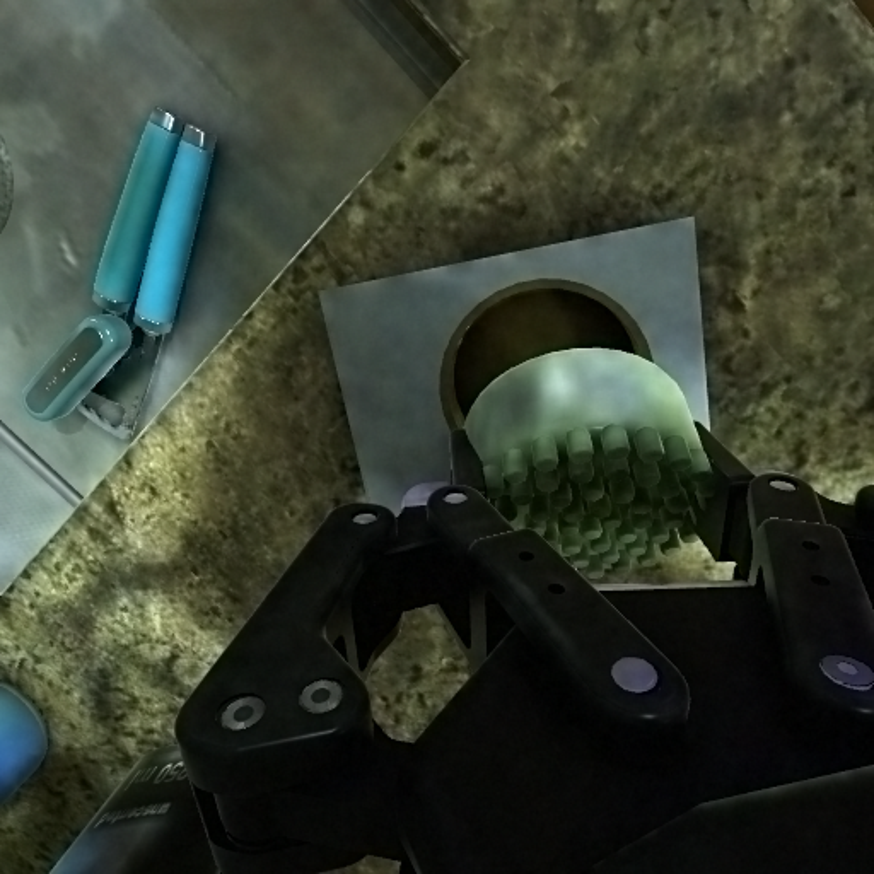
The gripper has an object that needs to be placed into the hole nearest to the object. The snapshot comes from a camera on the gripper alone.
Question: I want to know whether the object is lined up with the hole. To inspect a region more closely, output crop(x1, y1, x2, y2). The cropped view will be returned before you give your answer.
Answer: crop(360, 130, 840, 610)
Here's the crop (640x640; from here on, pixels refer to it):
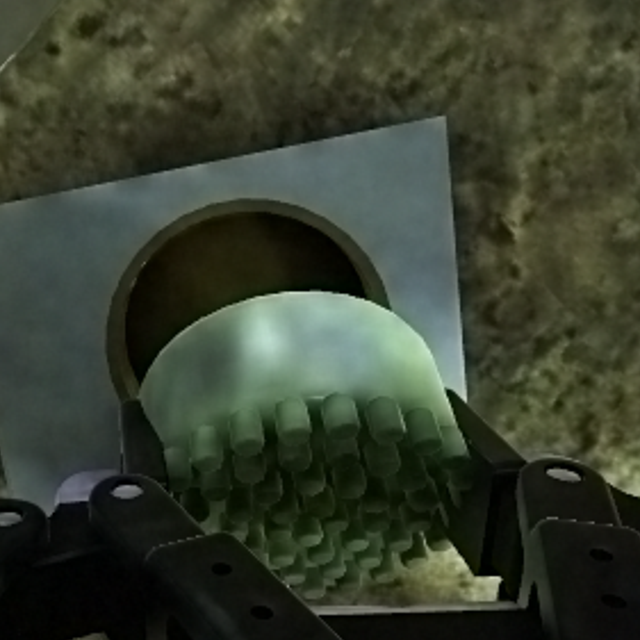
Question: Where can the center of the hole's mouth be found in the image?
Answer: (245, 344)
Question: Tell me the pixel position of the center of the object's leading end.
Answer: (278, 387)
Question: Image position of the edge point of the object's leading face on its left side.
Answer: (141, 396)
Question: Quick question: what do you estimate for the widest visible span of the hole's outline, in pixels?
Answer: 265
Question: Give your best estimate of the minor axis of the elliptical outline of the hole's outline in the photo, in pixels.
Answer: 253
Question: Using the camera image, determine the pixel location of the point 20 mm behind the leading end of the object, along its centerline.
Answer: (293, 464)
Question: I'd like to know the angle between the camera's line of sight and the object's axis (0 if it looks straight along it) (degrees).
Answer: 51.0
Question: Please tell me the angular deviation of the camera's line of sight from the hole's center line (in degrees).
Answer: 12.2
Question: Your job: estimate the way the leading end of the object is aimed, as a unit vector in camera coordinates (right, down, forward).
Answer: [-0.01, -0.78, 0.63]
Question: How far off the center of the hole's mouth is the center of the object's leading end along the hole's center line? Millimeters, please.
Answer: Can't tell exactly when looking along the axis: probably 17 to 38 mm. A side view would help.
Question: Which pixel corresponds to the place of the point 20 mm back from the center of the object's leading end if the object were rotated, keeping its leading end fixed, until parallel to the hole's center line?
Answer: (284, 415)
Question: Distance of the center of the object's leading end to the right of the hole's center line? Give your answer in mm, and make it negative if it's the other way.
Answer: 6.8
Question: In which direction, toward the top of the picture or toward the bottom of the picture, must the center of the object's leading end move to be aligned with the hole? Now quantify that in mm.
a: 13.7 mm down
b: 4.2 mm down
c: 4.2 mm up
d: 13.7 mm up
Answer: c
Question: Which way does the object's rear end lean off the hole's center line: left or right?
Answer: right
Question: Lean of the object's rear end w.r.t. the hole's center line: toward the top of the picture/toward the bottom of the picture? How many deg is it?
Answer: 34.4 deg down
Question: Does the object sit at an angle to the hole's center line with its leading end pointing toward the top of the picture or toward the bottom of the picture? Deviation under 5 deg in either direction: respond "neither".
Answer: up
